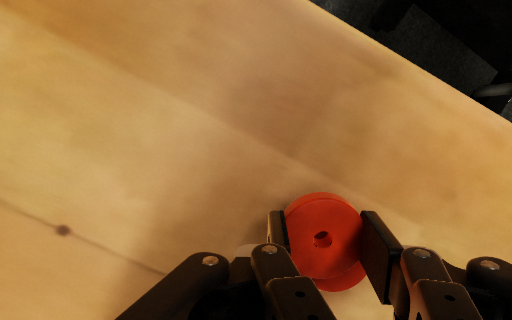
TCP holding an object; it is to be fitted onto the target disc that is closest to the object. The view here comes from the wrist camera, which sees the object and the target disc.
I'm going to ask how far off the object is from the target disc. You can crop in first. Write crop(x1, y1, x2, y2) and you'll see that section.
crop(240, 90, 470, 320)
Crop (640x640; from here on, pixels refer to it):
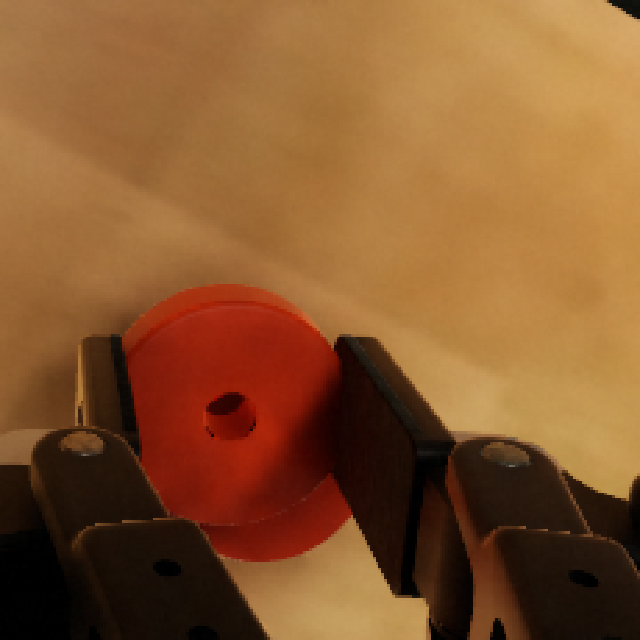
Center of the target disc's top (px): (268, 458)
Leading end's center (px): (220, 392)
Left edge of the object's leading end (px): (104, 390)
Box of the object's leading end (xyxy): [104, 282, 337, 497]
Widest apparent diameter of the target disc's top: 223 px
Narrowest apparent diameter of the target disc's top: 207 px
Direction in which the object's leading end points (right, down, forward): [0.00, -0.24, 0.97]
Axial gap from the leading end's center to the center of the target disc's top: 5 mm
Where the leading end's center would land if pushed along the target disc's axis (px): (211, 382)

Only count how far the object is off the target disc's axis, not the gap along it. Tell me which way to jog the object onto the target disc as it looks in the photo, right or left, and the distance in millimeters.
Right, 10 millimeters

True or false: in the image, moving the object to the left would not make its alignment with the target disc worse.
False

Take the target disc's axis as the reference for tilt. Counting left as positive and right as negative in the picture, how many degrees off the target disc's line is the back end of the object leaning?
6°

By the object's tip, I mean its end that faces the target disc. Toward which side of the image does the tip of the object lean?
Right

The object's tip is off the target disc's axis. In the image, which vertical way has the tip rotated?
Up

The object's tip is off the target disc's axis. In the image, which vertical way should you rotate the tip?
Down

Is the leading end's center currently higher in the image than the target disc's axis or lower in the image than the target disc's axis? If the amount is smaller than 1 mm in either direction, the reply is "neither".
Higher
